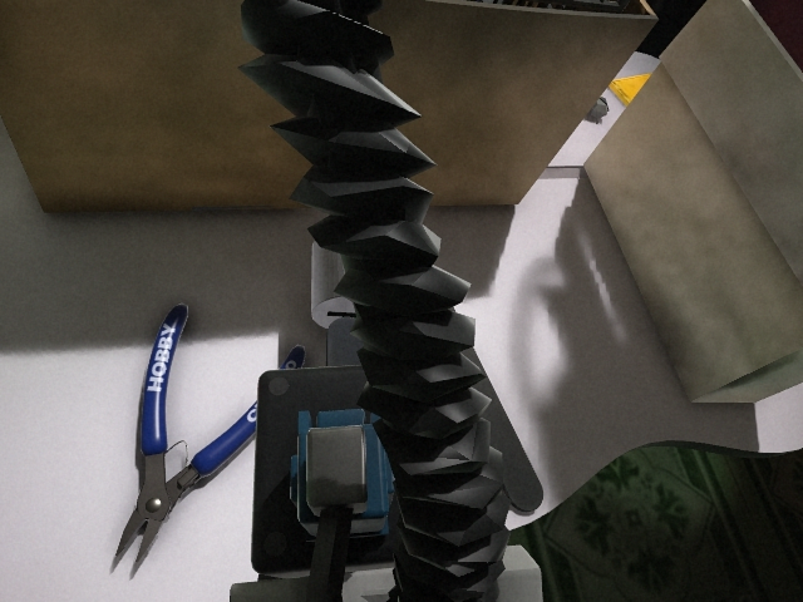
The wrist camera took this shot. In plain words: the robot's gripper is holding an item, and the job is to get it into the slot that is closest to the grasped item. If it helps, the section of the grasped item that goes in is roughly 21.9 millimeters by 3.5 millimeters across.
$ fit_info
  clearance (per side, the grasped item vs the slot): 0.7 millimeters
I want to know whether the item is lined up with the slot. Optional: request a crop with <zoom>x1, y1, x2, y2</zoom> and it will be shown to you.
<zoom>270, 280, 400, 410</zoom>
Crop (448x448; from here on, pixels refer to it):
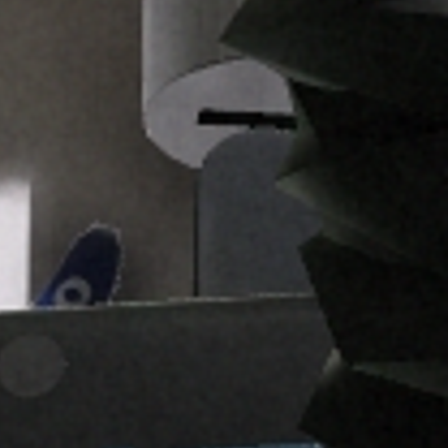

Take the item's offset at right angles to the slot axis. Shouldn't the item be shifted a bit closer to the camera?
No

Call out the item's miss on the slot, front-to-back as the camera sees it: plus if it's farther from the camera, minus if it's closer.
-11.1 mm

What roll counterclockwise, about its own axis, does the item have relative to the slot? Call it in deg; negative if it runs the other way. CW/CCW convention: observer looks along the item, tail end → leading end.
-3

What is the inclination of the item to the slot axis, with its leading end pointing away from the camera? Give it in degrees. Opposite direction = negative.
+8

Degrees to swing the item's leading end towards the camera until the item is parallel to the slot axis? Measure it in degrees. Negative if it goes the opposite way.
+8

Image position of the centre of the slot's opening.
(275, 120)

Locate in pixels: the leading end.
(272, 133)

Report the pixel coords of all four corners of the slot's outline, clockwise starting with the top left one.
(199, 108), (355, 117), (348, 132), (195, 124)

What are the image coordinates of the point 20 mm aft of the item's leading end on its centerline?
(275, 253)

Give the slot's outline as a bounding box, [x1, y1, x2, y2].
[195, 108, 355, 132]

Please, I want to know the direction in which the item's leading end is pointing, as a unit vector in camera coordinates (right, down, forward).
[-0.08, -0.79, 0.61]

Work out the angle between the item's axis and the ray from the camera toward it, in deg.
54 deg

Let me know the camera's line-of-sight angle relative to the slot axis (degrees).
62 deg

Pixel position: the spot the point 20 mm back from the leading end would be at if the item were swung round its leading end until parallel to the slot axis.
(276, 263)

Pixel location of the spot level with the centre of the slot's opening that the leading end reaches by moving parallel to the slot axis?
(270, 84)
